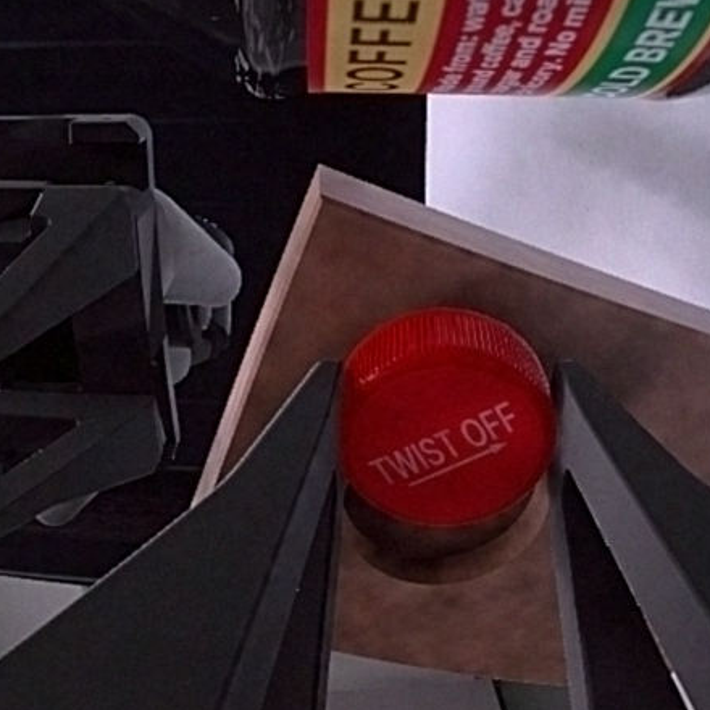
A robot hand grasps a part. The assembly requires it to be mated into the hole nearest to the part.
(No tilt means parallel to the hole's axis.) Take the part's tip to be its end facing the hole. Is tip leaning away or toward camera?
toward
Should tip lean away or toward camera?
away
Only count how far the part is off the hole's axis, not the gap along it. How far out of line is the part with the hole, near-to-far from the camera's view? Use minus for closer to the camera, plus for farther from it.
-23 mm
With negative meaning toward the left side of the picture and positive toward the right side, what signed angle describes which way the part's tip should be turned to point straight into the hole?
-8°
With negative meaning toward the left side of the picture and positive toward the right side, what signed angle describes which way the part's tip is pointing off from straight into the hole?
+8°
